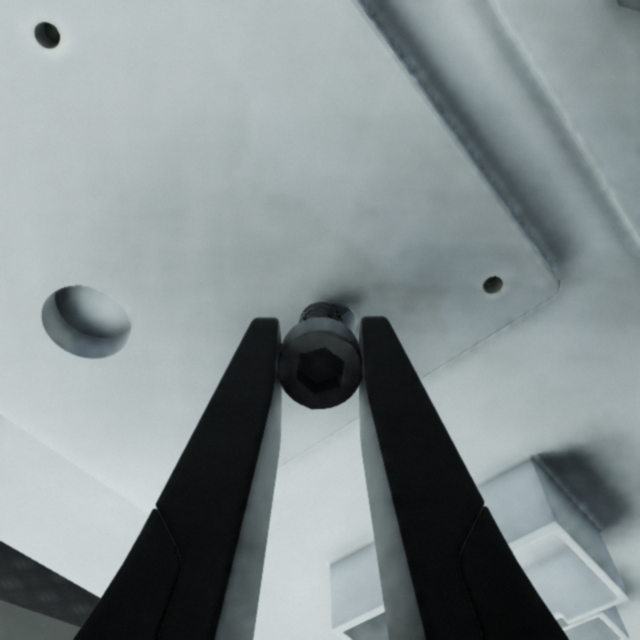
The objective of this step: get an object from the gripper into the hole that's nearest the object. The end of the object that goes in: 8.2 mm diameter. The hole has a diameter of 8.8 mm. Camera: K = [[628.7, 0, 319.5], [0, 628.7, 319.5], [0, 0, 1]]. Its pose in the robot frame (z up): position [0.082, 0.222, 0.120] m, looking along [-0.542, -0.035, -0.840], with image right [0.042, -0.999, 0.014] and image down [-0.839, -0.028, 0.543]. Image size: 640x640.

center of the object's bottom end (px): (320, 321)
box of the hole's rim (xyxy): [312, 304, 356, 341]
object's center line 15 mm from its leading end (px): (320, 345)
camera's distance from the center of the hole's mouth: 12.6 cm
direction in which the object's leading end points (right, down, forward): [0.00, -0.26, 0.97]
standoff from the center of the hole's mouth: 2.9 mm
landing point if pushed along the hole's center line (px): (320, 313)
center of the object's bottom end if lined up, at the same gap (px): (334, 331)
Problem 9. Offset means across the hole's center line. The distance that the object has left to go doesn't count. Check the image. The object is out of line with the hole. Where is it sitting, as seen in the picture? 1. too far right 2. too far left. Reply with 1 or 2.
2
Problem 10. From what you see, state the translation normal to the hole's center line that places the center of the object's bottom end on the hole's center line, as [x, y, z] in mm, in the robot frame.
[-2.2, -2.8, 0.0]
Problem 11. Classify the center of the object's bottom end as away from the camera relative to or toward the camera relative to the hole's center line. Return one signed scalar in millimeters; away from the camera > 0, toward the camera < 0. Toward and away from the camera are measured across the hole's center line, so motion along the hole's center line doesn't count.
-2.5
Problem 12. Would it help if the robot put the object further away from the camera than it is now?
Yes
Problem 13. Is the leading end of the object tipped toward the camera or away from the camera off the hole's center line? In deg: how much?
18° away
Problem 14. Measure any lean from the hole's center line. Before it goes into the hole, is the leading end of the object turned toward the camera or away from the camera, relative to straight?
away
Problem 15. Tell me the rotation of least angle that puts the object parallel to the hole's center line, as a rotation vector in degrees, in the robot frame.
[2, -18, 0]
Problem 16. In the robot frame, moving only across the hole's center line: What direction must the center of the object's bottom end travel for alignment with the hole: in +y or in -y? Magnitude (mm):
2.8 mm -y
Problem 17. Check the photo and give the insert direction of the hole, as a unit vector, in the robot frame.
[0.00, 0.00, -1.00]
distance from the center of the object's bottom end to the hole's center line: 3.6 mm
